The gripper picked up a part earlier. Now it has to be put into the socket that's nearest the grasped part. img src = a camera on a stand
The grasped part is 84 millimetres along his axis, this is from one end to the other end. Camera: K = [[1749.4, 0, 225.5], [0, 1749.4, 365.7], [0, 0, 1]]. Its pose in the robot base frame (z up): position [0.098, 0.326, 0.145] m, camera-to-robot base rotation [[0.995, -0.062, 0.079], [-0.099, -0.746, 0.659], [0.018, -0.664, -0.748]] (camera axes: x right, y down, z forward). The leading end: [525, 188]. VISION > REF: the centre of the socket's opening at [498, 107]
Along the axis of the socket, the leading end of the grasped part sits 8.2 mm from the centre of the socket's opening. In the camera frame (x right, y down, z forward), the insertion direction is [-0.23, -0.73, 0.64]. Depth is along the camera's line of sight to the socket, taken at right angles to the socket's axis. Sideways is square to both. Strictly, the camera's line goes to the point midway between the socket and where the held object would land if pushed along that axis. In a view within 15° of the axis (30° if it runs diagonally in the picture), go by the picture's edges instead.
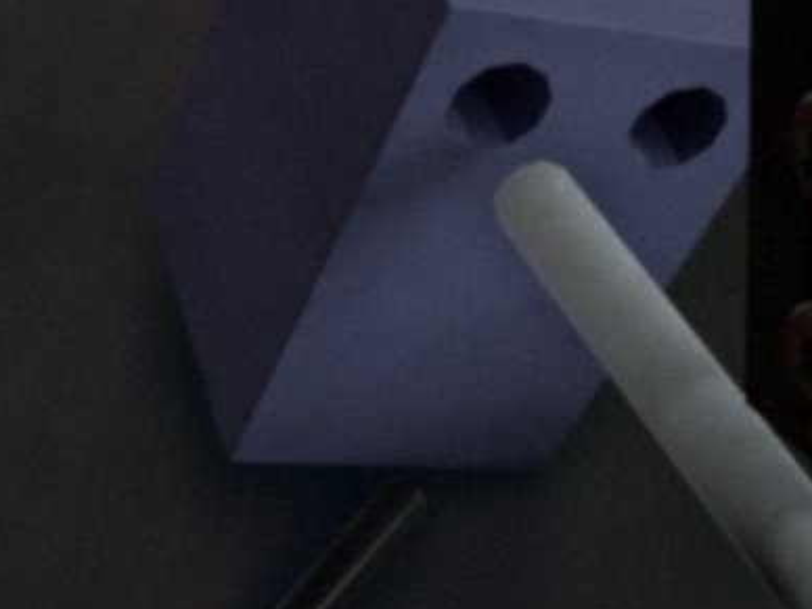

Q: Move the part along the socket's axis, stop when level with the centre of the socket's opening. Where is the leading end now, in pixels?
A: [492, 123]

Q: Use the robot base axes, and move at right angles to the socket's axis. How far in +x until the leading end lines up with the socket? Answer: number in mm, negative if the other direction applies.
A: 0.3

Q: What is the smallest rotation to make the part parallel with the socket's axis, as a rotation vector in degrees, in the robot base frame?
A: [1, 0, -8]

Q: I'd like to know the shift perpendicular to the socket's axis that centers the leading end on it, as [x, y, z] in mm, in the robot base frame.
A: [0.3, 0.0, 1.7]

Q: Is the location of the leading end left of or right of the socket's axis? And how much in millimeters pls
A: Left, 1.0 mm

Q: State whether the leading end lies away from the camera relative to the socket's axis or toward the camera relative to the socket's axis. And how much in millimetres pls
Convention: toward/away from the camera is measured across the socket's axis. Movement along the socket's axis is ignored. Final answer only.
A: Away, 1.3 mm

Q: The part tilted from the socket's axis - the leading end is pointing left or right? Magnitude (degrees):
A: Left, 8°

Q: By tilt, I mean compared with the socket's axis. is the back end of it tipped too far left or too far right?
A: right

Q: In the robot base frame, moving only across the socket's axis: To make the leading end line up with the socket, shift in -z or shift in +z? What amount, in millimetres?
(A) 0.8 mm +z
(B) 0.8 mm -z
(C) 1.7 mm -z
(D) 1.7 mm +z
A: D

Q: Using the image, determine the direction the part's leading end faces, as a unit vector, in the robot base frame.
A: [-0.27, 0.96, -0.01]
